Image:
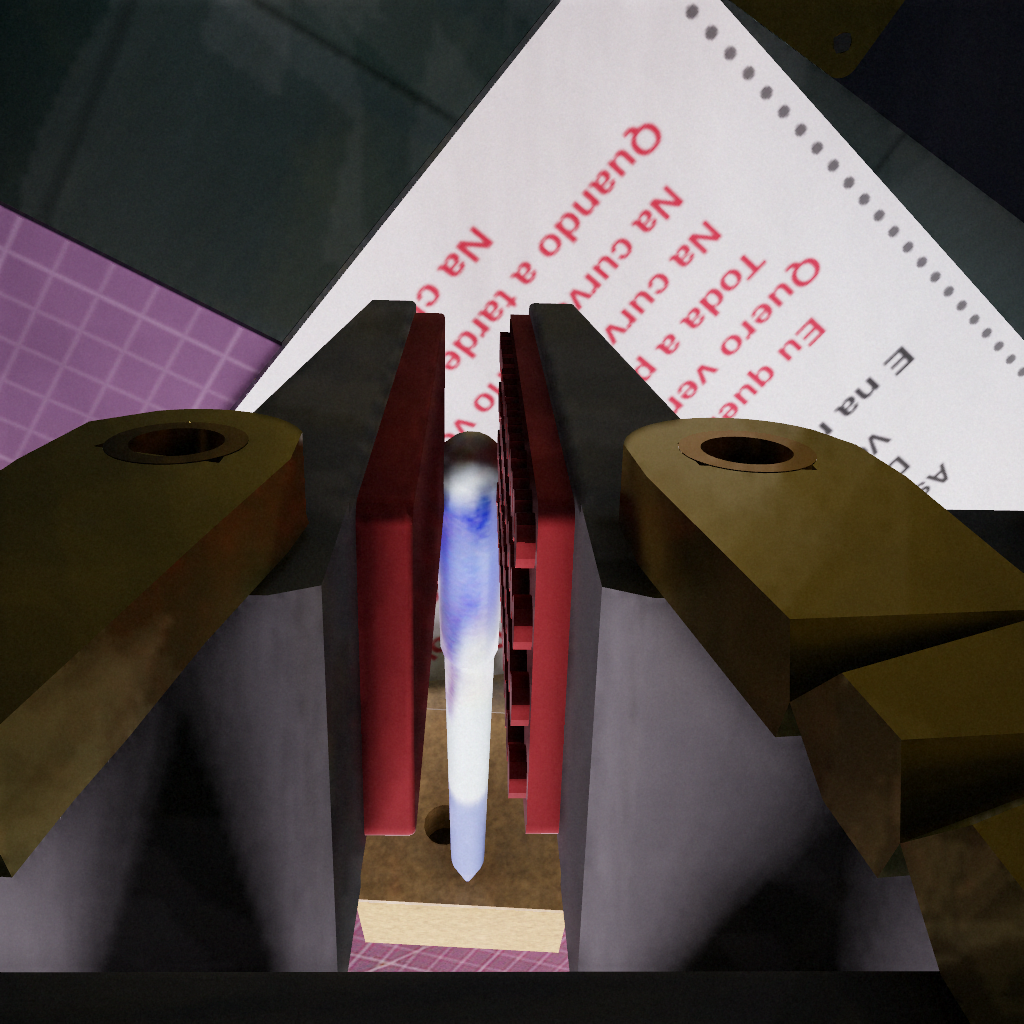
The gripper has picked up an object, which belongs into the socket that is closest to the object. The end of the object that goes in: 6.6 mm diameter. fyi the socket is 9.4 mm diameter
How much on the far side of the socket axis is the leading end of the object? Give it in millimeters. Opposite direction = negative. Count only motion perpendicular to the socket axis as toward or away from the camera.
-13
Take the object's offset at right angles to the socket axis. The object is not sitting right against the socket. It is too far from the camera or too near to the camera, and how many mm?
Too near to the camera, by 13 mm.
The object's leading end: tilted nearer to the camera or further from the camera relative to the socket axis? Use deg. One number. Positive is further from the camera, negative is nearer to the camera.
3
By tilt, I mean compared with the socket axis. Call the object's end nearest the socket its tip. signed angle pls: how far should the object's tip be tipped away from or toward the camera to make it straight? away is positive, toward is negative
-3°
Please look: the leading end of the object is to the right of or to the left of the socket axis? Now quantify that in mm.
5 mm right
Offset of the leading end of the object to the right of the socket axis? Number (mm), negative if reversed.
5
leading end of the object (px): (467, 877)
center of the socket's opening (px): (444, 824)
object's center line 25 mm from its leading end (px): (467, 841)
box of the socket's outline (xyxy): [424, 805, 465, 844]
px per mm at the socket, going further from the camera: 4.2
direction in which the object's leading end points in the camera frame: [-0.04, 0.58, 0.81]
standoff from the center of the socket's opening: 3 mm
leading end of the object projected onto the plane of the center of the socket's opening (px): (467, 881)
